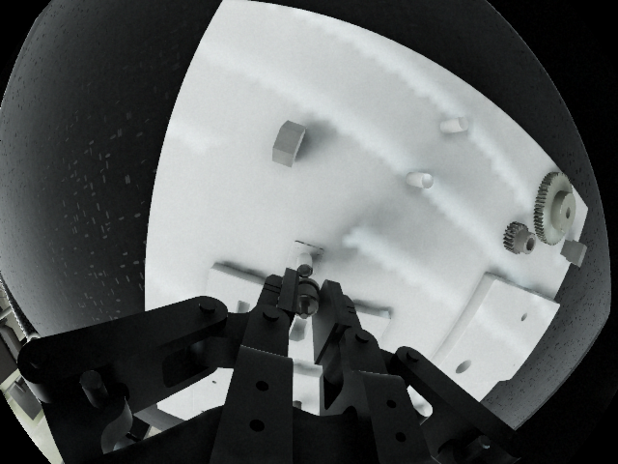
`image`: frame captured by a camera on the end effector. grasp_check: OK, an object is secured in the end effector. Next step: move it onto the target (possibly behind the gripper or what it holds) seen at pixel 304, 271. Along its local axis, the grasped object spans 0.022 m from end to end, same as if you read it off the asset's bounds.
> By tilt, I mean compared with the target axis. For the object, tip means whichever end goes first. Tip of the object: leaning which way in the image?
Right
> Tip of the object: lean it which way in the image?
Left
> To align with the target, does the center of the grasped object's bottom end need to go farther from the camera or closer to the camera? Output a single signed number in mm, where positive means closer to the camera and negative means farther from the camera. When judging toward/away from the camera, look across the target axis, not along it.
+9
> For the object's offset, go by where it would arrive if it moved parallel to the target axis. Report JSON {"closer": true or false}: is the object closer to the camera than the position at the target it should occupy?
{"closer": false}
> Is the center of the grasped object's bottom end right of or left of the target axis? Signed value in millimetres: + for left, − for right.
0
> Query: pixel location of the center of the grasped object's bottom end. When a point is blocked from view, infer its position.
(305, 289)
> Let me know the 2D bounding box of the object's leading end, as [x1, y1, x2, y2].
[290, 276, 319, 301]
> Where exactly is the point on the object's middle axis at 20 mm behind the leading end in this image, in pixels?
(304, 313)
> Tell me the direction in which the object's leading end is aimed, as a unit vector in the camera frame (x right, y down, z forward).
[0.01, -0.32, 0.95]
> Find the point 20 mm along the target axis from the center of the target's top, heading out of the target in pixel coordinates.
(304, 290)
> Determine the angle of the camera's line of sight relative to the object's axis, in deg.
32°
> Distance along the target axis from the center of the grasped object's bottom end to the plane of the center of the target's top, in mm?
2 mm
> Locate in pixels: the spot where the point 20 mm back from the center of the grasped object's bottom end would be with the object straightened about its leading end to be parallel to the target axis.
(305, 311)
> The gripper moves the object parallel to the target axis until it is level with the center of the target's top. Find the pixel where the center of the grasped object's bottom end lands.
(305, 287)
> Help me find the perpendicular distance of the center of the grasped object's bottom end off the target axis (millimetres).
9 mm
